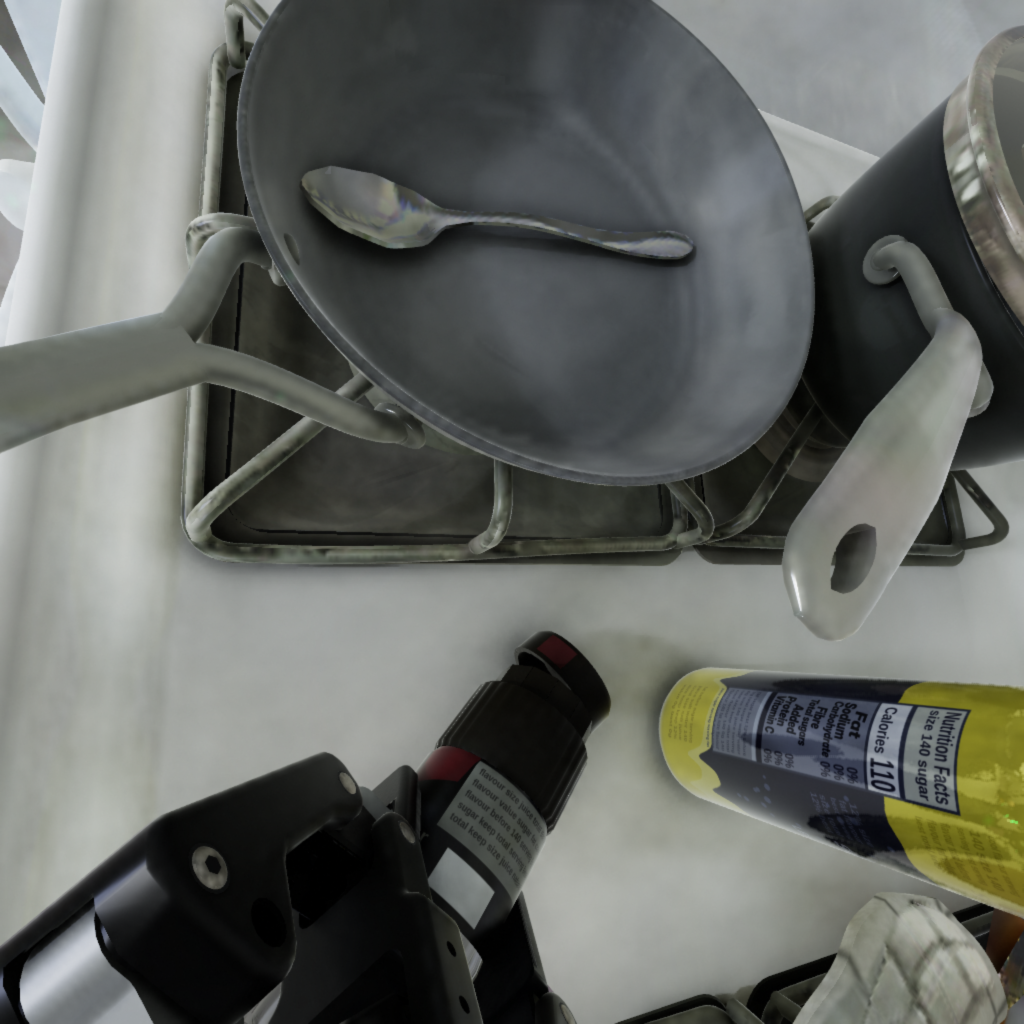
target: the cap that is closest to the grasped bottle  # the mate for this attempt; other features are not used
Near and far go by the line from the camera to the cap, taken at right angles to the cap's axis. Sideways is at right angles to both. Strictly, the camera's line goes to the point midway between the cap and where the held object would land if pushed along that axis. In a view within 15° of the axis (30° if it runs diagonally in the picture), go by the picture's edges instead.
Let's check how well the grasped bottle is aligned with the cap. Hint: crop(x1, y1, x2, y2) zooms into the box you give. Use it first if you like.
crop(290, 570, 690, 970)
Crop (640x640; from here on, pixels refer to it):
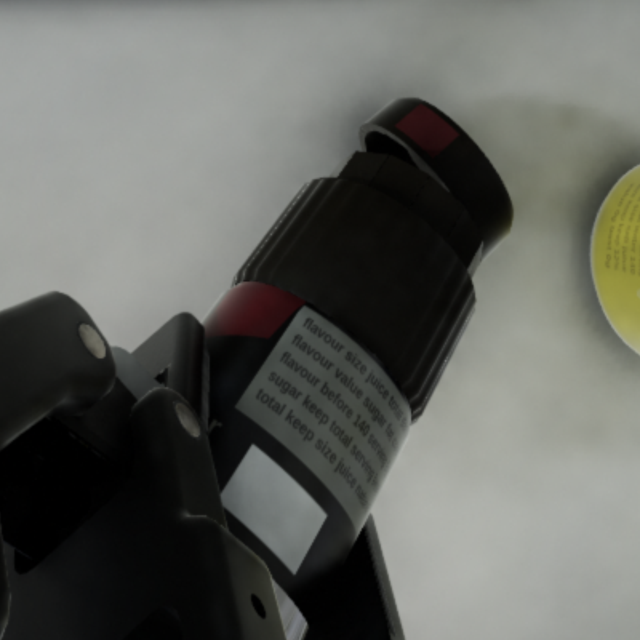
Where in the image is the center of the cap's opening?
(417, 194)
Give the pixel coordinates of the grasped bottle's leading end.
(408, 211)
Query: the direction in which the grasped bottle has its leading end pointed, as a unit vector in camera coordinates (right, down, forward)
[0.52, -0.55, 0.65]
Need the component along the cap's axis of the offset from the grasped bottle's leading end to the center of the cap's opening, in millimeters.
9.9 mm
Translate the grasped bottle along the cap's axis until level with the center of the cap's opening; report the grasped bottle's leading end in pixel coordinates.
(440, 181)
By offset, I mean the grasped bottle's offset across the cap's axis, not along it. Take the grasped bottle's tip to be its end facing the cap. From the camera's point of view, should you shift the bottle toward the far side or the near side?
The far side
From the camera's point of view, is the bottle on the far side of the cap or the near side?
The near side
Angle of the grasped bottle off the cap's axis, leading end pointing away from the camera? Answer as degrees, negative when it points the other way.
13
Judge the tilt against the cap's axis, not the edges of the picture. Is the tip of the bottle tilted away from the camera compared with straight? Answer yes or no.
yes
